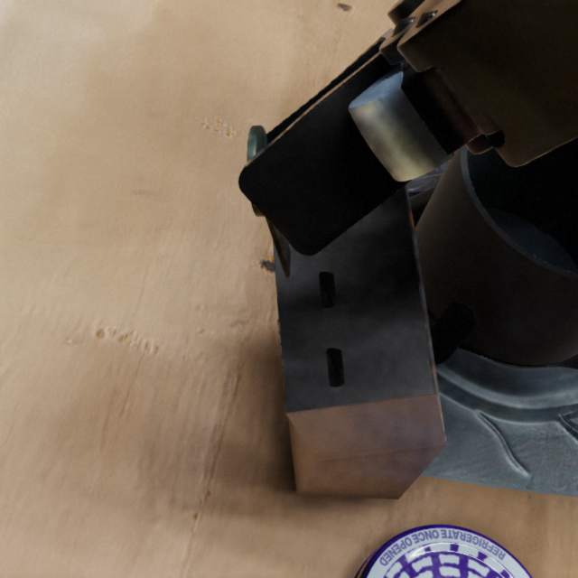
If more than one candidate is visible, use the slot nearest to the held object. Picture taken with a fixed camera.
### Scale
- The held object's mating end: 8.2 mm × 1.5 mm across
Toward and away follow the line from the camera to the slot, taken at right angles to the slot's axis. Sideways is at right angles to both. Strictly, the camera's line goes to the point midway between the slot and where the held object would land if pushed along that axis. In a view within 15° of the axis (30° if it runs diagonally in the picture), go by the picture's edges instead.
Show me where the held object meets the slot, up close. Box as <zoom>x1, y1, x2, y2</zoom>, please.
<zoom>220, 230, 380, 390</zoom>
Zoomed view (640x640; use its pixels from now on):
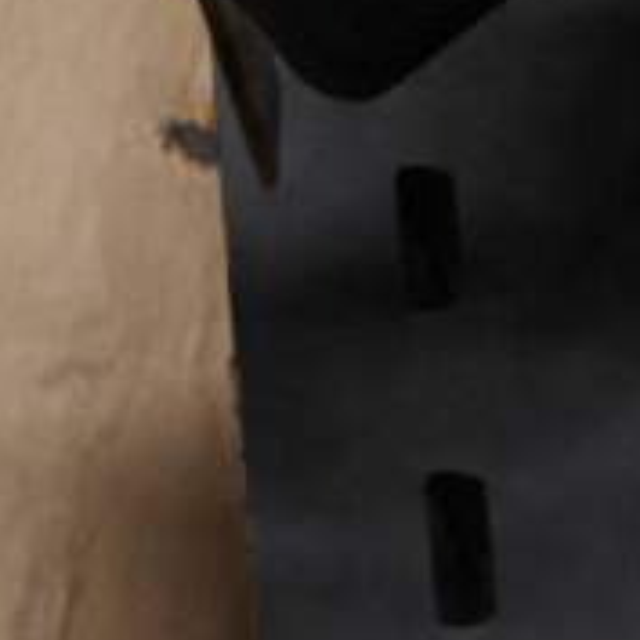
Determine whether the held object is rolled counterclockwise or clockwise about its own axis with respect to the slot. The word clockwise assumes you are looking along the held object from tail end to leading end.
Clockwise
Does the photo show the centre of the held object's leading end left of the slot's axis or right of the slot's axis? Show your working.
Leading end at [272, 137], slot at [429, 236]
Gap along the axis ≈ 19.9 mm
Pushed straight in, it lands at [332, 262]
Its miss has a component of 99.4 px left
Scale that way ≈ 15.15 px/mm
Offset = 99.4 / 15.15 = 6.6 mm
So: Left
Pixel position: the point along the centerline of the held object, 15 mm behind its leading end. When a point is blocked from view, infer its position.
[239, 27]
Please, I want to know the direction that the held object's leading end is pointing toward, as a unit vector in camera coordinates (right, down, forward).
[0.13, 0.40, 0.91]
